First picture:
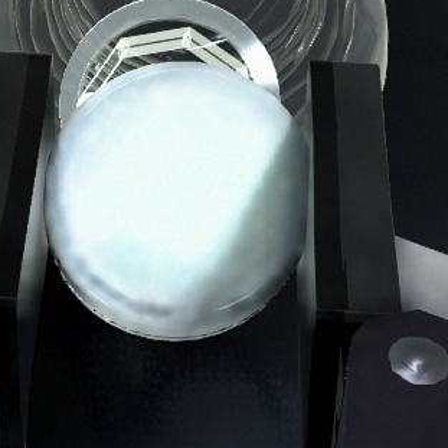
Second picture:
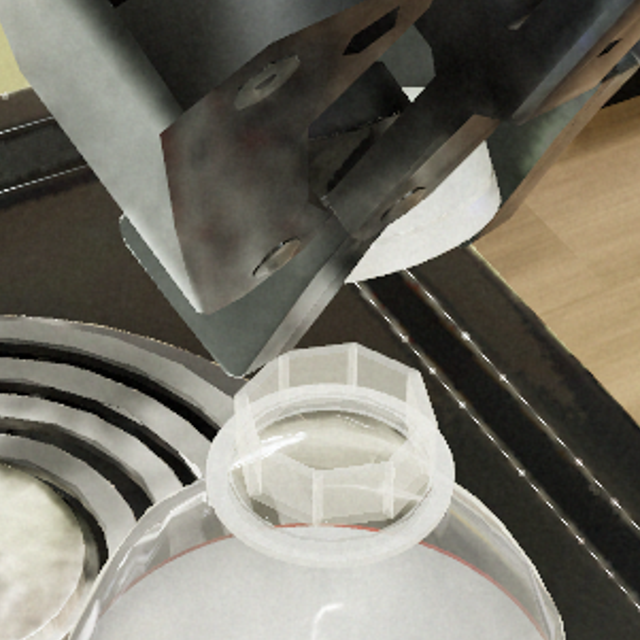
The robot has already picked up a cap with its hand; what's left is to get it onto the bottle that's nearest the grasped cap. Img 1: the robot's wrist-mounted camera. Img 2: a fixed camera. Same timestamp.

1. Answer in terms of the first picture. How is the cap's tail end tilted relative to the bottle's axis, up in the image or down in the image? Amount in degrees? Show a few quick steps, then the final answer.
Leading end at (177, 208)
10 mm back along its center line: (177, 191)
If it were straight, that would be at (173, 236)
The difference has a component of 42.4 px up in the image
At about 9.6 px/mm, that's 42.4 / 9.6 = 4.4 mm
Its tail end leans asin(4.4 / 10) = 26° that way, so its leading end points down in the image
=> 26 degrees up

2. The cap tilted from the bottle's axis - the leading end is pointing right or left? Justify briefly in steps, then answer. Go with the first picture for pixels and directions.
Leading end at (177, 208)
10 mm back along its center line: (177, 191)
If it were straight, that would be at (173, 236)
The difference has a component of 3.0 px right
At about 9.93 px/mm, that's 3.0 / 9.93 = 0.3 mm
Its tail end leans asin(0.3 / 10) = 2° that way, so its leading end points left
=> Left

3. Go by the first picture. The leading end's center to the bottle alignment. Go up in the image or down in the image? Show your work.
Leading end at (177, 208), bottle at (168, 126)
Gap along the axis ≈ 26.5 mm
Pushed straight on, it lands at (185, 149)
Its miss has a component of 22.5 px down in the image
Scale that way ≈ 7.86 px/mm
Offset = 22.5 / 7.86 = 2.9 mm
=> Up
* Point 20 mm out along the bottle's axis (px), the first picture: (160, 167)
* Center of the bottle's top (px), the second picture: (336, 408)
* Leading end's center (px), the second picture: (375, 232)
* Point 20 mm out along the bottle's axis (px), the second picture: (340, 275)
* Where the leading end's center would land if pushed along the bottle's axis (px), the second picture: (368, 411)
